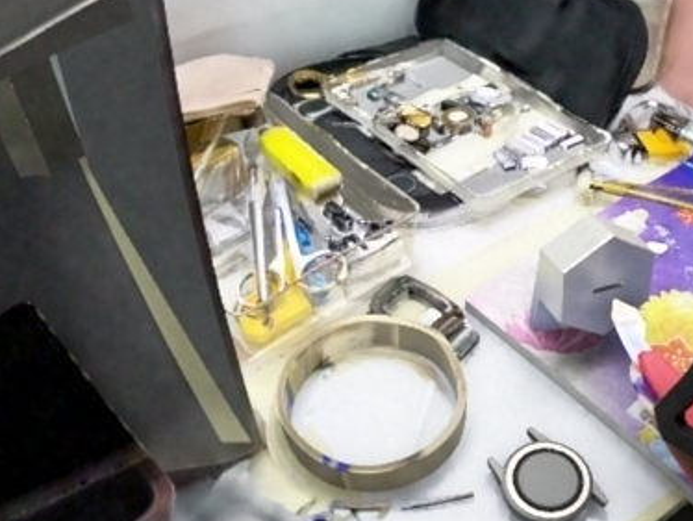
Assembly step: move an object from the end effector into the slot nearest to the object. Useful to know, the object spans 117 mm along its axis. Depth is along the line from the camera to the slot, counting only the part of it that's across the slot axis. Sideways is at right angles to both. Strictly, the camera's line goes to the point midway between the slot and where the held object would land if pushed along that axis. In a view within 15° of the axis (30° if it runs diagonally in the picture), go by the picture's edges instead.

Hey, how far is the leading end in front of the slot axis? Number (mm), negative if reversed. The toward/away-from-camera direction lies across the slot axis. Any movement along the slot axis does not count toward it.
-4.9

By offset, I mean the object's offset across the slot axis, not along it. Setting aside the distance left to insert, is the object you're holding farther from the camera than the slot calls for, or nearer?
Farther

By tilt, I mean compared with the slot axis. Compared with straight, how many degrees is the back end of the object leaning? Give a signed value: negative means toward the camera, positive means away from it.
+15°

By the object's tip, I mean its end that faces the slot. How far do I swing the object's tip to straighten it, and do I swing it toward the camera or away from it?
15°, away from the camera

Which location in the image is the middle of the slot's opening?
(608, 287)

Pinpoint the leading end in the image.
(614, 299)

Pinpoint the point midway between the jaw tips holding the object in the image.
(679, 409)

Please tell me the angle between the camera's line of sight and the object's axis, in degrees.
62°

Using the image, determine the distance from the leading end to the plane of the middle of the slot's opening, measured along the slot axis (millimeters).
3.1 mm

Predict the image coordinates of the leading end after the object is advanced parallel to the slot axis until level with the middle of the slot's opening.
(610, 296)
